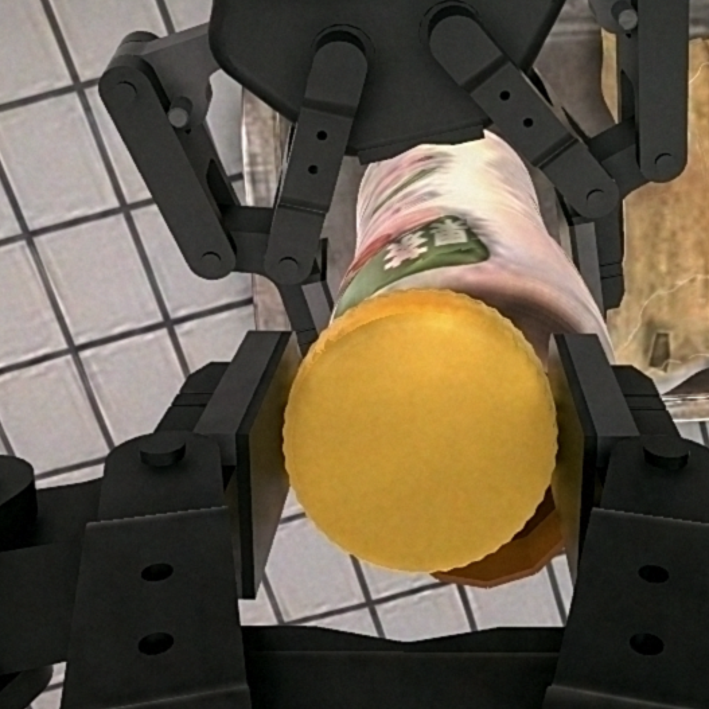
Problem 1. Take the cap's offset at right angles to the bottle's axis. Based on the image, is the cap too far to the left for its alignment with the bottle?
Yes
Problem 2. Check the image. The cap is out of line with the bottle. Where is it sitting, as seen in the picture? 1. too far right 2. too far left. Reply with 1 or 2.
2
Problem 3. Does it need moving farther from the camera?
Yes.
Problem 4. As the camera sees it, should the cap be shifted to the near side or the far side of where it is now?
the far side
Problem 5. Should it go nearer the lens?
No
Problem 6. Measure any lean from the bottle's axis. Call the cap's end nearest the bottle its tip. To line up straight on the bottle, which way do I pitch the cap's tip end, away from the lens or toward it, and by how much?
Toward the lens, 9.2°
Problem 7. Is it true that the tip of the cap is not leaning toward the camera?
Yes
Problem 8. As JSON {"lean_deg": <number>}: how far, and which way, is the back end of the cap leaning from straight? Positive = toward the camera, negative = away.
{"lean_deg": 9.2}
